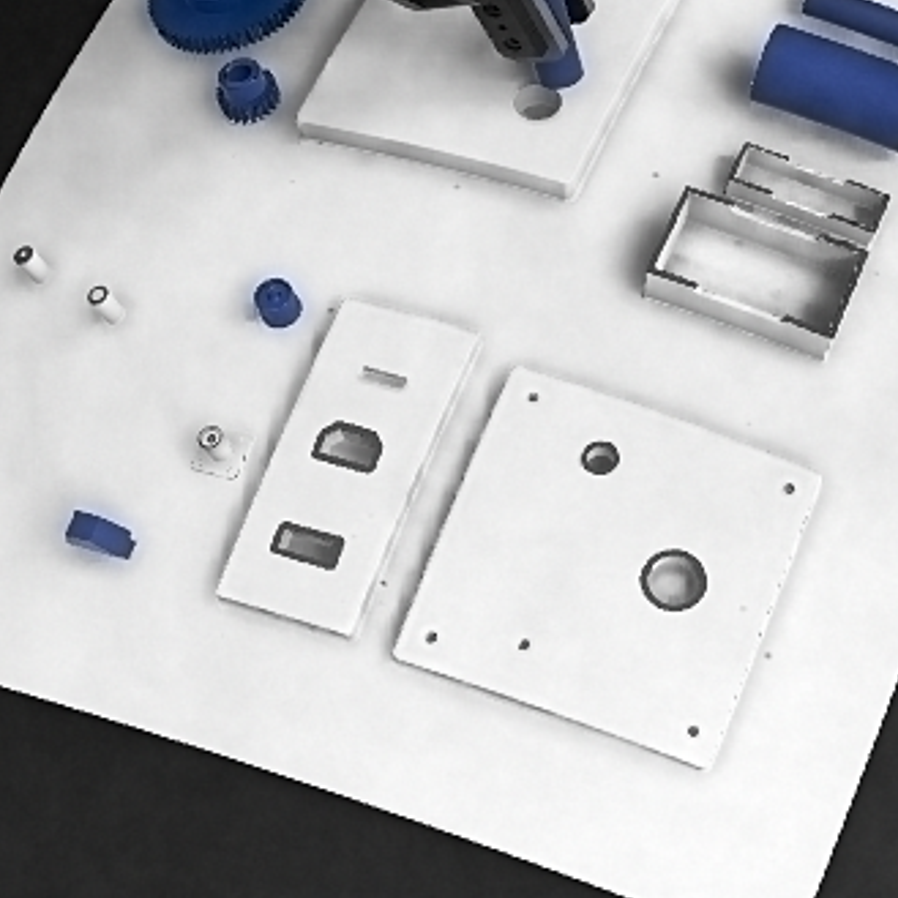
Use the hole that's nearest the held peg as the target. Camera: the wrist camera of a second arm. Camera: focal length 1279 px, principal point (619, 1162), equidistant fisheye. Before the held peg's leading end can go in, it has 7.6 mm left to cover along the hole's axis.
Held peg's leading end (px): (561, 76)
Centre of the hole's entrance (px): (537, 101)
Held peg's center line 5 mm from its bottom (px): (558, 66)
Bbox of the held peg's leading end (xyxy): [538, 62, 584, 90]
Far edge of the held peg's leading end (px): (561, 62)
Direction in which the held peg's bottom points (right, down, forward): [0.16, 0.00, 0.99]
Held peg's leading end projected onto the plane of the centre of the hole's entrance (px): (561, 87)

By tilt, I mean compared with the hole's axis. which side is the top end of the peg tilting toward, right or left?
left

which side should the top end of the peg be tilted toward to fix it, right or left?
right

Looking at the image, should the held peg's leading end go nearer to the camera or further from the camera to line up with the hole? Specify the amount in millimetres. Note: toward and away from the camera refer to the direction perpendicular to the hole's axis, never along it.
Nearer, 6.3 mm

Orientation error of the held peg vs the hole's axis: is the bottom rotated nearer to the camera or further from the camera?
Nearer

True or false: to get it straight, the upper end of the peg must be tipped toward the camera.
True
